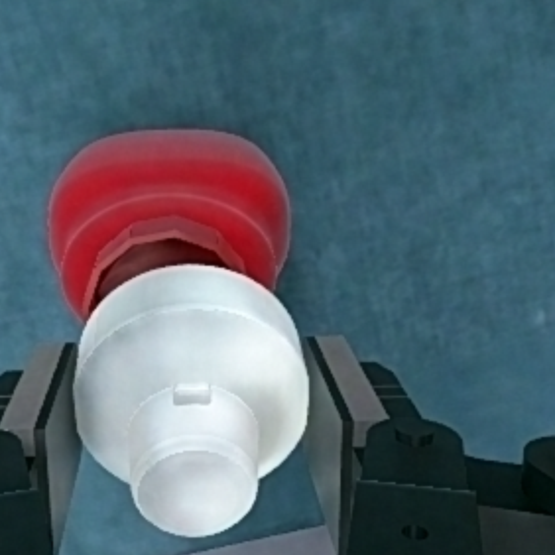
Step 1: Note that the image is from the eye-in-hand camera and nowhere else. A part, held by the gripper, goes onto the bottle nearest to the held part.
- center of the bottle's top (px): (168, 314)
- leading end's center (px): (189, 360)
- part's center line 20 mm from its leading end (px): (192, 428)
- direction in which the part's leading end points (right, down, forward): [-0.02, -0.48, 0.88]
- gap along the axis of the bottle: 17.3 mm
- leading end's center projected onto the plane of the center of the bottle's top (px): (188, 327)

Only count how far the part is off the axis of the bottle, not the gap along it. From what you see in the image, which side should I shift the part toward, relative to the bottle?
The left

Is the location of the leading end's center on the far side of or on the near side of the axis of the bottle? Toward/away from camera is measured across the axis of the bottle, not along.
far side

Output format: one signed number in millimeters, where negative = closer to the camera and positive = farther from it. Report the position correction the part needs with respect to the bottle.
-2.9

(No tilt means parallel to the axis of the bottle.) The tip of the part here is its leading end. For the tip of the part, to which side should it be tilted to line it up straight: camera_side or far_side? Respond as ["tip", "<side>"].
["tip", "far_side"]

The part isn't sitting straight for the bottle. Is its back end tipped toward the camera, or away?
Away
